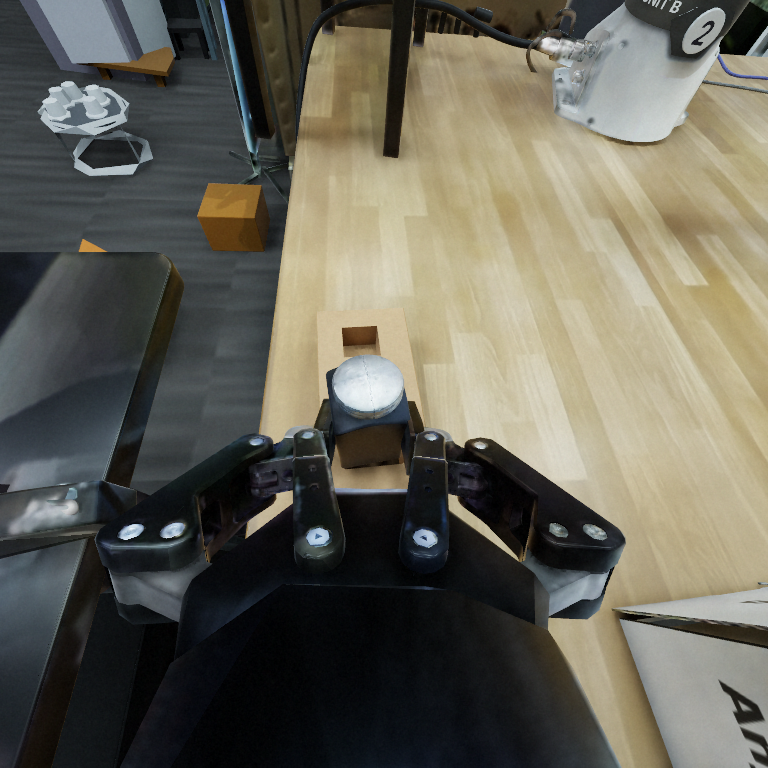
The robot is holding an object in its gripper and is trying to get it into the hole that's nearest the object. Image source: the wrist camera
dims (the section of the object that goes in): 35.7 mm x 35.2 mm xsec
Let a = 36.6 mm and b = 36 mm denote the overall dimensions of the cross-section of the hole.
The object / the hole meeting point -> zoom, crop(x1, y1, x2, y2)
crop(270, 370, 410, 510)
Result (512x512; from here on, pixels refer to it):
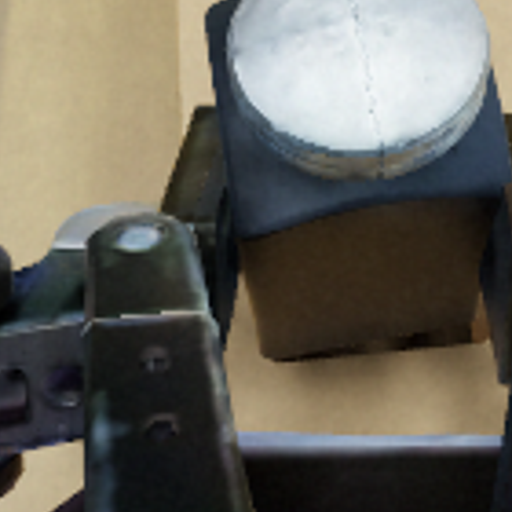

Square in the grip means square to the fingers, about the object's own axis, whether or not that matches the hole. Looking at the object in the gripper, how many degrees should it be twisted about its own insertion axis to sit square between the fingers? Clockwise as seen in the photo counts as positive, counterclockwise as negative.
12°

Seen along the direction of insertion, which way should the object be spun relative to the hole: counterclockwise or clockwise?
It should be spun clockwise.

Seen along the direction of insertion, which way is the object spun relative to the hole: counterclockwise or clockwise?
It's spun counterclockwise.

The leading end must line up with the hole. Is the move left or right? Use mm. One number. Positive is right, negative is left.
+3

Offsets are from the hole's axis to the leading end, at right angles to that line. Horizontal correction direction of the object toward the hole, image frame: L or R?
R

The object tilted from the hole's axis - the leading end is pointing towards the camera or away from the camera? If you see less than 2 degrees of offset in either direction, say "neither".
neither
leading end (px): [351, 240]
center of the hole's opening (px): [369, 245]
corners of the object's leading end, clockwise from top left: [229, 161], [433, 128], [480, 323], [260, 365]
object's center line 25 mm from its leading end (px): [355, 179]
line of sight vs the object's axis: 21 degrees
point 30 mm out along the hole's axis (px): [376, 174]
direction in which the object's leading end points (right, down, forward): [-0.07, 0.49, 0.87]
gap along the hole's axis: 1 mm
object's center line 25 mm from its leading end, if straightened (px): [355, 181]
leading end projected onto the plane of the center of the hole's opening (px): [351, 242]
